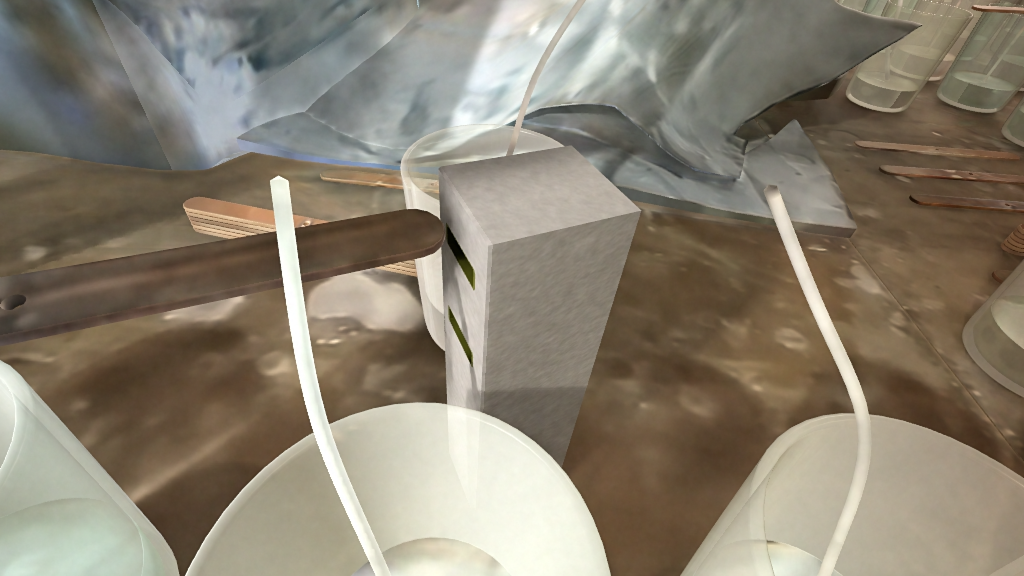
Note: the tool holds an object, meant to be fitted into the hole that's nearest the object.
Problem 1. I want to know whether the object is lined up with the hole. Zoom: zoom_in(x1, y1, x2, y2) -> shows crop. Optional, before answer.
zoom_in(150, 60, 510, 420)
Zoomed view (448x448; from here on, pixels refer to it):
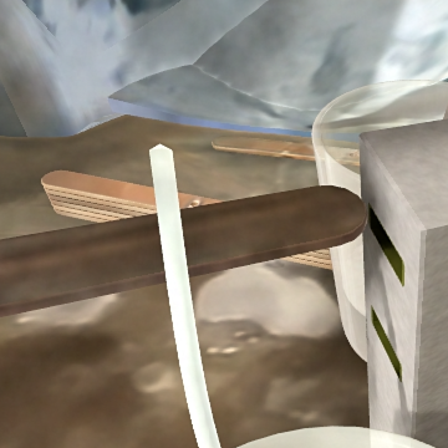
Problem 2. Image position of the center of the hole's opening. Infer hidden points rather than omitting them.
(385, 243)
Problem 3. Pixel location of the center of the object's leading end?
(365, 207)
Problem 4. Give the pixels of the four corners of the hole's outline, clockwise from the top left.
(369, 204), (402, 261), (402, 284), (370, 227)
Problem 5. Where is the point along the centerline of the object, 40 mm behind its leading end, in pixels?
(38, 268)
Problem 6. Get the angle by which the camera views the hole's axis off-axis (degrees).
75°
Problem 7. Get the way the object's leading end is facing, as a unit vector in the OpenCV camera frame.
[0.90, -0.23, 0.38]
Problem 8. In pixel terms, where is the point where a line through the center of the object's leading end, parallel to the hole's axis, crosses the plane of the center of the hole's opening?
(374, 205)
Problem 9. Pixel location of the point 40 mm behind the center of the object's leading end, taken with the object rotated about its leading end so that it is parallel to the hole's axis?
(42, 274)
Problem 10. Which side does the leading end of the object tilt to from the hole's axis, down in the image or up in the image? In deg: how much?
Down, 1°
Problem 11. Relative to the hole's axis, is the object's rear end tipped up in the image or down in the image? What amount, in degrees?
Up, 1°
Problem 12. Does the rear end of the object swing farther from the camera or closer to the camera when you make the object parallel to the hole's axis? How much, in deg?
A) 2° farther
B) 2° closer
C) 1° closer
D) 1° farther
A
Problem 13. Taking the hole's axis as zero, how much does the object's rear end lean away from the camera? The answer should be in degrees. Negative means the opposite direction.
-2
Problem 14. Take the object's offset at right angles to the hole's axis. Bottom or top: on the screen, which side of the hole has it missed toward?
top
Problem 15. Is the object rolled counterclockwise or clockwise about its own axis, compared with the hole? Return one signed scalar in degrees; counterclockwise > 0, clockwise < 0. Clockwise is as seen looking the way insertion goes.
-7
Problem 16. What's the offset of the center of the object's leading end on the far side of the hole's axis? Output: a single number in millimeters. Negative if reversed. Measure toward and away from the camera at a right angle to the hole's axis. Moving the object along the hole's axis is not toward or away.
1.0
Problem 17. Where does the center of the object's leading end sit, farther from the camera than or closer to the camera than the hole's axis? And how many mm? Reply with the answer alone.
Farther, 1.0 mm
